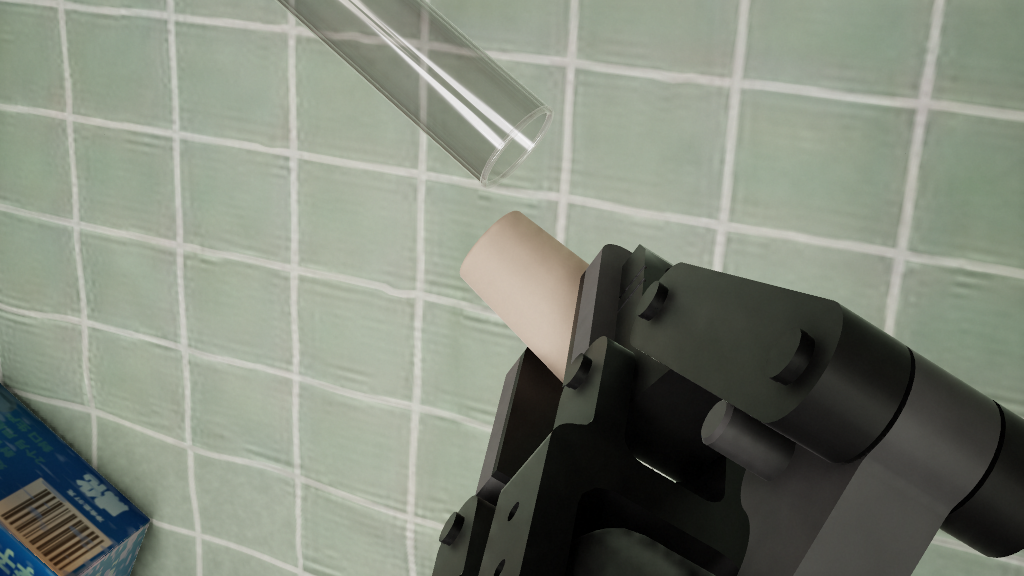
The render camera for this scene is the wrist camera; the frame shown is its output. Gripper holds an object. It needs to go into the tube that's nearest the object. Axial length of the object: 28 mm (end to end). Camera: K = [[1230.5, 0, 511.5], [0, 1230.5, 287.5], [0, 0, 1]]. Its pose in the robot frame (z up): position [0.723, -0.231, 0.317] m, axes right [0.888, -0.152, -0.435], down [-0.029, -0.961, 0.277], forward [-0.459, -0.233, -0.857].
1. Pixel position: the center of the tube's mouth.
(519, 149)
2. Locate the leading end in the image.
(488, 242)
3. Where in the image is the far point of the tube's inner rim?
(526, 157)
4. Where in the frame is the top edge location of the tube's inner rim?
(550, 115)
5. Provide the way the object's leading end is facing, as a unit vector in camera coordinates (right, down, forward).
[-0.73, -0.66, 0.19]
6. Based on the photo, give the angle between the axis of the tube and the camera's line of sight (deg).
76
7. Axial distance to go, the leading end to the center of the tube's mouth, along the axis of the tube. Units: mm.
10.8 mm
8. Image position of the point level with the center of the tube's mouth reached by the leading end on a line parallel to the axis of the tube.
(443, 202)
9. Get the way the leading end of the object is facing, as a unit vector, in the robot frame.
[-0.72, 0.70, -0.02]
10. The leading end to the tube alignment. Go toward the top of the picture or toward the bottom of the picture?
Up
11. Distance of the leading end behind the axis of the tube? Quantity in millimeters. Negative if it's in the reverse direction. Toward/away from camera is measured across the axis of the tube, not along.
-16.4
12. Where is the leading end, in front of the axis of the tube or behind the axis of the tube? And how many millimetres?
16.4 mm in front
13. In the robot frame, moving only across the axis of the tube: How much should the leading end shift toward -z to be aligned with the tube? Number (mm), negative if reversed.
22.0
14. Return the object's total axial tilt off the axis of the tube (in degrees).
1
